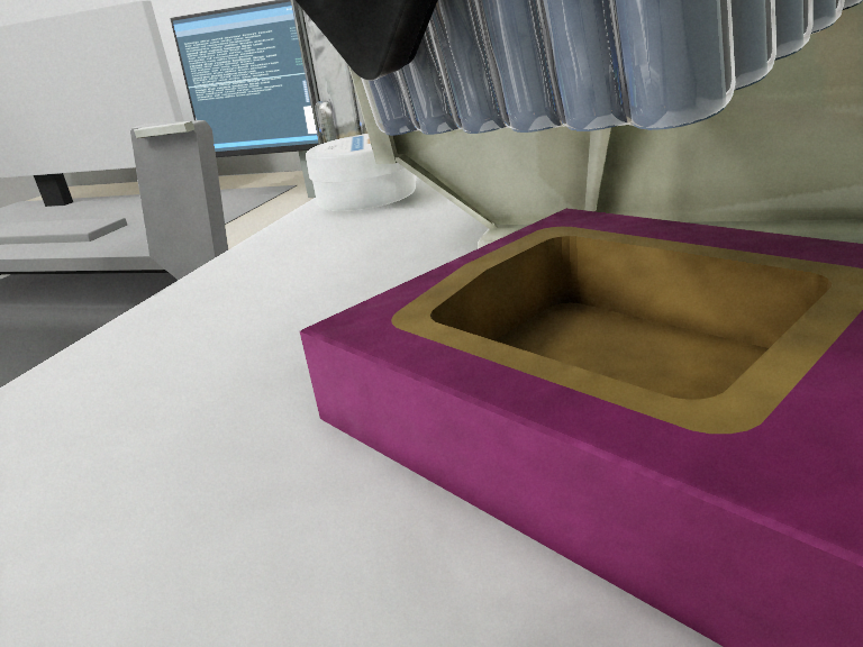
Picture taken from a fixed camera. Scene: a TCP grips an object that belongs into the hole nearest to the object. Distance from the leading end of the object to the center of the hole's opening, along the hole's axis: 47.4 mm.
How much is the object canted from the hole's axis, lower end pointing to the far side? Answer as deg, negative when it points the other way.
7
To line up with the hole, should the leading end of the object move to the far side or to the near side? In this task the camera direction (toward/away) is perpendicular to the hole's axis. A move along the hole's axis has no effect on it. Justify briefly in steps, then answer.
Lower end at (591, 71), hole at (611, 295)
Gap along the axis ≈ 47.4 mm
Pushed straight in, it lands at (598, 332)
Its miss has a component of 36.8 px to the near side
Scale that way ≈ 2.06 px/mm
Offset = 36.8 / 2.06 = 17.9 mm
Answer: far side
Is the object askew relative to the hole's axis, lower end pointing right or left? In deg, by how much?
right, 8 degrees
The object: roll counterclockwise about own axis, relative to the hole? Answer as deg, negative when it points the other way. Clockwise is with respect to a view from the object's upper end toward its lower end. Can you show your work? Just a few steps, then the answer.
Across its lower end, its midline runs from (454, 84) to (807, 51)
Matched to the hole, that would run from (451, 86) to (809, 49)
So it's rolled about 1° clockwise
Answer: -1
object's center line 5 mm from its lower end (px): (586, 39)
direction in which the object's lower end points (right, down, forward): [0.28, 0.83, 0.49]
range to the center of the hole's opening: 14.6 cm
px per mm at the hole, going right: 4.8
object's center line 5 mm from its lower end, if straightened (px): (591, 38)
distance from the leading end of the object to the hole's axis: 18.1 mm
